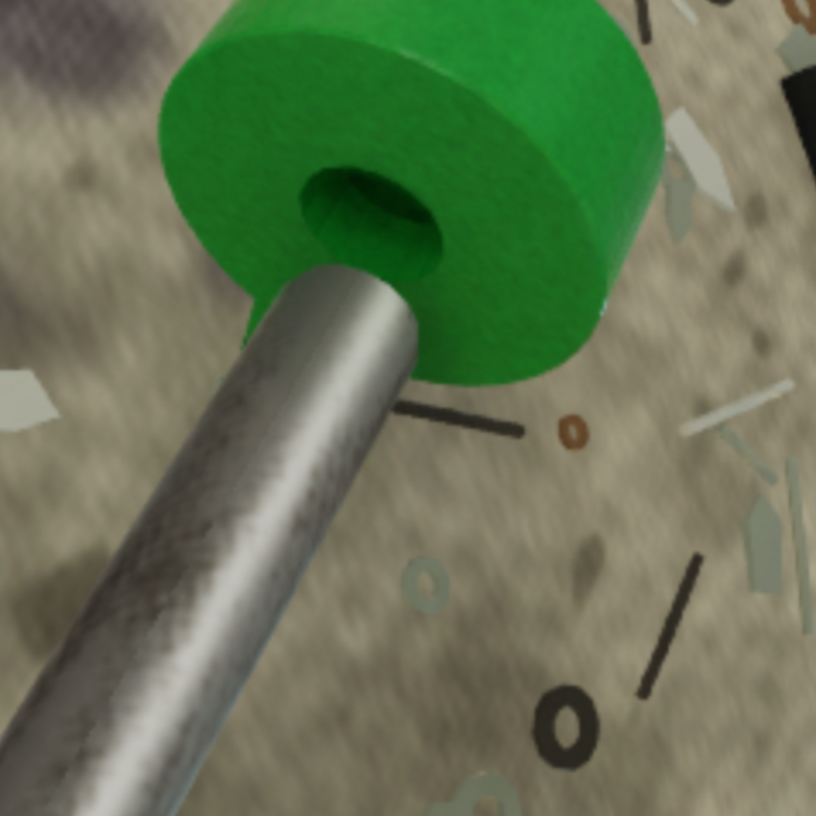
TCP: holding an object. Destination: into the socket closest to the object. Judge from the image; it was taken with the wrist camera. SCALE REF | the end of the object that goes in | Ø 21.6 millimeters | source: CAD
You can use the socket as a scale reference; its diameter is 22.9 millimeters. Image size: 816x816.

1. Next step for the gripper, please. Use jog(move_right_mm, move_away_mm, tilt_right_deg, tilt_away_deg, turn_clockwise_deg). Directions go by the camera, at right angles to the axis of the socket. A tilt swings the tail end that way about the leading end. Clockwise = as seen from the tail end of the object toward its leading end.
jog(-4.6, -2.8, 0, 6, 0)
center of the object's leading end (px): (354, 317)
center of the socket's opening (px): (370, 225)
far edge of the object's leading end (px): (330, 355)
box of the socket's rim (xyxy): [300, 166, 443, 281]
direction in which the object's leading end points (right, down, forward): [0.43, -0.74, 0.51]
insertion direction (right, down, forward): [0.45, -0.78, 0.43]
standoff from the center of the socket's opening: 13.6 mm
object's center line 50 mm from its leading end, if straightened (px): (187, 604)
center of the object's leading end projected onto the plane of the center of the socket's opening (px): (392, 251)
